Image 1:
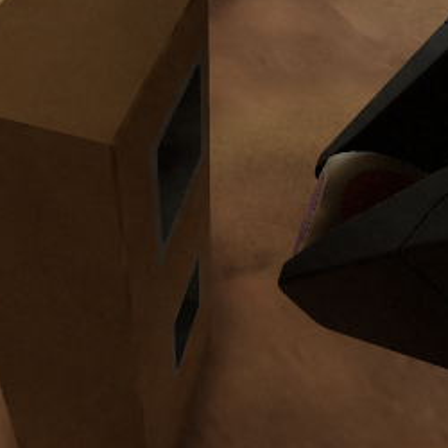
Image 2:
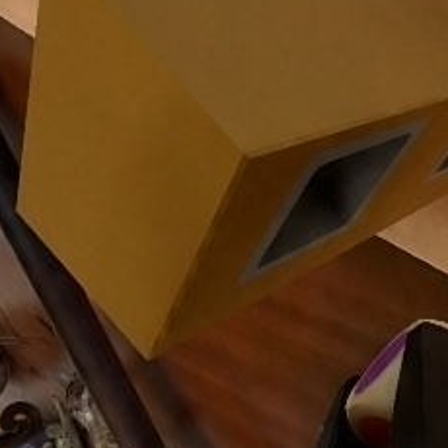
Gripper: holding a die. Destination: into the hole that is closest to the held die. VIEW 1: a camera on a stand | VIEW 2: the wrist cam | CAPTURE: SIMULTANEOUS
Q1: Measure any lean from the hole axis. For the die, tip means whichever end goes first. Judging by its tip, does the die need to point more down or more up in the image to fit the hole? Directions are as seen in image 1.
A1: down
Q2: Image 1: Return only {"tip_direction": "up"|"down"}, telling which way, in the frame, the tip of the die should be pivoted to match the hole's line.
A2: {"tip_direction": "down"}
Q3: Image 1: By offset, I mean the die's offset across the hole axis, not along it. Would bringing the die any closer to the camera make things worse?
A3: Yes
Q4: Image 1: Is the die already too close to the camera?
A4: Yes
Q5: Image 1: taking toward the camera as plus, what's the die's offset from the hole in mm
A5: +13 mm
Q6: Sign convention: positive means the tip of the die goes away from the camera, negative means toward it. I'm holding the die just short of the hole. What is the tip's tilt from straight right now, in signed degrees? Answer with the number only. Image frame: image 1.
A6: -7
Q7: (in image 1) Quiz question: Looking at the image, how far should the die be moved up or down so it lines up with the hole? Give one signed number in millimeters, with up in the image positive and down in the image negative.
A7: +5 mm
